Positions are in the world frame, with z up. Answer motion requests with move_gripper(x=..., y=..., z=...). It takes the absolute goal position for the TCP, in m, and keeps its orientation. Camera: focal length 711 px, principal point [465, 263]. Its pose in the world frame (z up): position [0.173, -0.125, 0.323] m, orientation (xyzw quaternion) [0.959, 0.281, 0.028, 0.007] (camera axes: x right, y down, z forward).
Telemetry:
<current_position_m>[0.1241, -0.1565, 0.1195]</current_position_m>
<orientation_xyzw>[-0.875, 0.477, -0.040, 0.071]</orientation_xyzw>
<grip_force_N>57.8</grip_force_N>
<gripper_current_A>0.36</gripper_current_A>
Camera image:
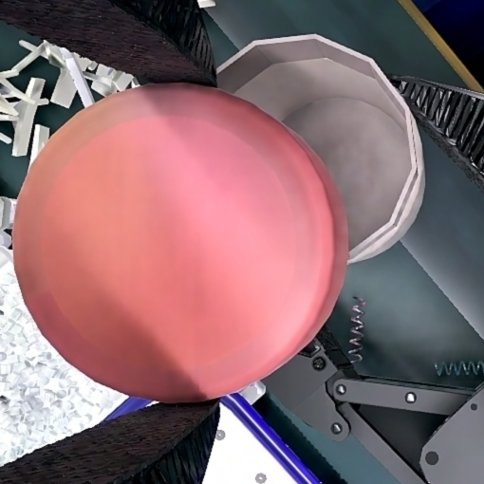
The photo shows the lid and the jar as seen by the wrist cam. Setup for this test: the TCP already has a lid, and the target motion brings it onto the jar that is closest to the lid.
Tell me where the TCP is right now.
[0.1241, -0.1565, 0.1195]

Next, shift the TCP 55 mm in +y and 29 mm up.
move_gripper(x=0.1241, y=-0.1015, z=0.1485)
